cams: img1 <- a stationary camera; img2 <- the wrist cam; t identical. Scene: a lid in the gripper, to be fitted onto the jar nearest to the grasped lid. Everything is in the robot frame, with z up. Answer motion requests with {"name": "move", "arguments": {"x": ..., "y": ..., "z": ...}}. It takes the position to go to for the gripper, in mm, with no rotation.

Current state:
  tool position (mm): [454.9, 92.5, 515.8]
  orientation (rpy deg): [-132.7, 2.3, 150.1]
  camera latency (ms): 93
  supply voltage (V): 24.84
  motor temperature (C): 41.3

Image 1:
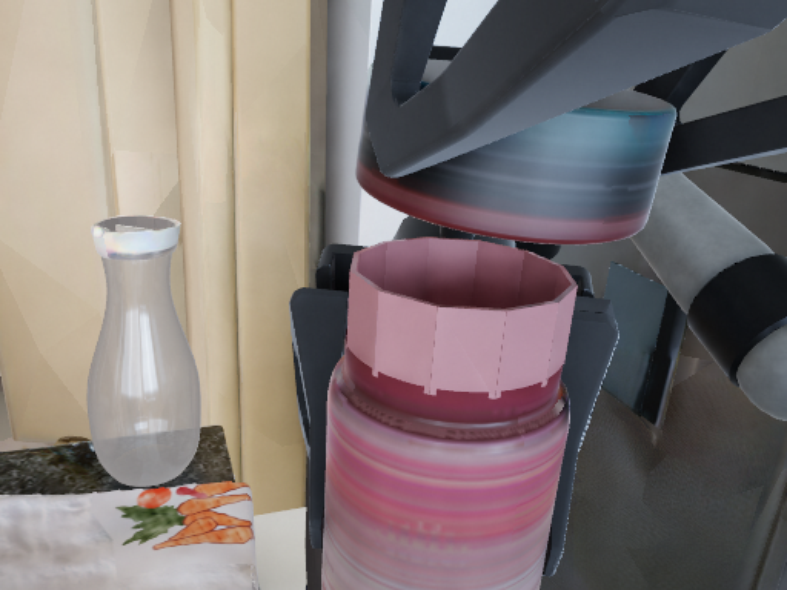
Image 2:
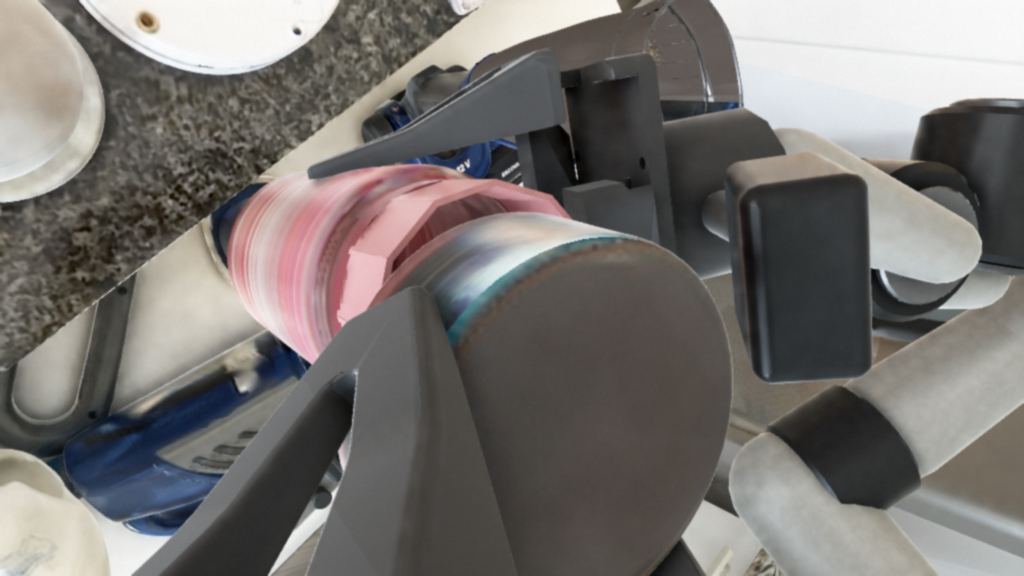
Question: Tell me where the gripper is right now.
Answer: [454.9, 92.5, 515.8]
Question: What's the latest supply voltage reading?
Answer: 24.84 V
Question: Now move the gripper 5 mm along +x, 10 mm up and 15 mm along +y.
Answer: {"name": "move", "arguments": {"x": 459.9, "y": 107.5, "z": 525.8}}
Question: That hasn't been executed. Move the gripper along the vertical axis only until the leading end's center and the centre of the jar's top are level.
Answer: {"name": "move", "arguments": {"x": 454.9, "y": 92.5, "z": 493.7}}
